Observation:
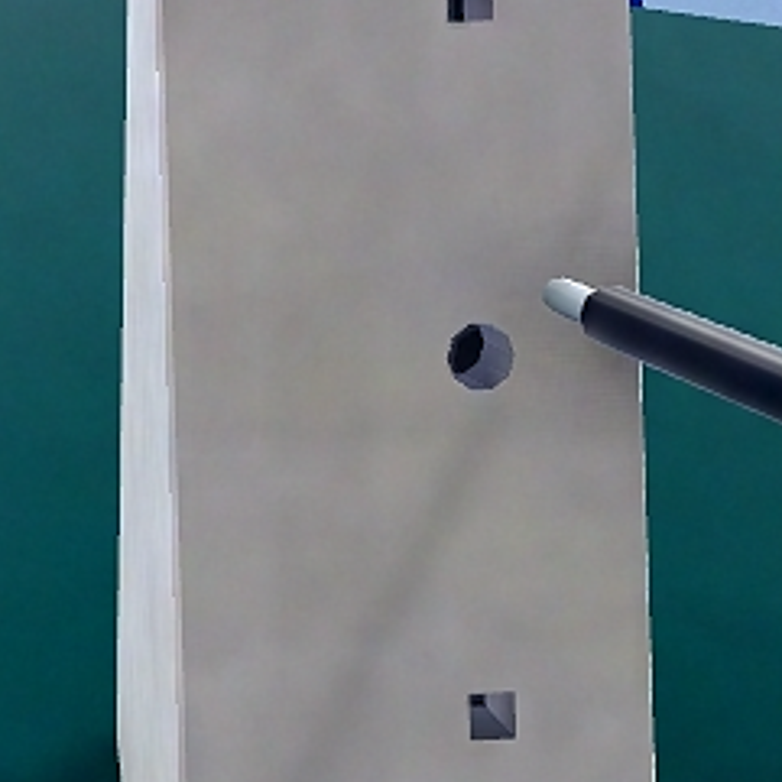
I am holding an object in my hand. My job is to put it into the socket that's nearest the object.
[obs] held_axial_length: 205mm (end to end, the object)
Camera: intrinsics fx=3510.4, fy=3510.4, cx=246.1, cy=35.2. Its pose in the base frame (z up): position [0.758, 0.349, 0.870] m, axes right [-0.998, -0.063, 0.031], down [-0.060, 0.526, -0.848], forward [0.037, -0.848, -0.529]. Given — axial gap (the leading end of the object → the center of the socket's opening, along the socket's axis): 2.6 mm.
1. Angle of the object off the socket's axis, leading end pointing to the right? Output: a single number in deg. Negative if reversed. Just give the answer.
-9

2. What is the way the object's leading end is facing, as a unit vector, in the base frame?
[0.29, -0.84, -0.46]

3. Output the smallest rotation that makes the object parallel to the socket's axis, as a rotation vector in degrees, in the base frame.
[4, 6, -8]

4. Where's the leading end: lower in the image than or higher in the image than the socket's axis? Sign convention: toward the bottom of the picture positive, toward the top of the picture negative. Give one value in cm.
-0.5

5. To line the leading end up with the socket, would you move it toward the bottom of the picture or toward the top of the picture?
Down

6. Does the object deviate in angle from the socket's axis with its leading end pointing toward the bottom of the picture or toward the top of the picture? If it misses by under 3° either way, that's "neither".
Up

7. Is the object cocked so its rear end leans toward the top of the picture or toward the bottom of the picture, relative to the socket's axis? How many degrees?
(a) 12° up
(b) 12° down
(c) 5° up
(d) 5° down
d

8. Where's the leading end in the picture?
(558, 294)

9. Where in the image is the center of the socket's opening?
(480, 356)

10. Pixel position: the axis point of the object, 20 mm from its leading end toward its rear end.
(663, 338)

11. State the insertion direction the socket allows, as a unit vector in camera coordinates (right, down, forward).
[-0.10, 0.01, 1.00]

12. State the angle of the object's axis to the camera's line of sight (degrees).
22

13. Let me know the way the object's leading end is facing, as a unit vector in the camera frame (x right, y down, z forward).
[-0.26, -0.07, 0.96]

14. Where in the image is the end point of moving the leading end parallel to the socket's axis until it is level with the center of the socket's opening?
(551, 292)

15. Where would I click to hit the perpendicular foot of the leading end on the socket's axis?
(487, 359)
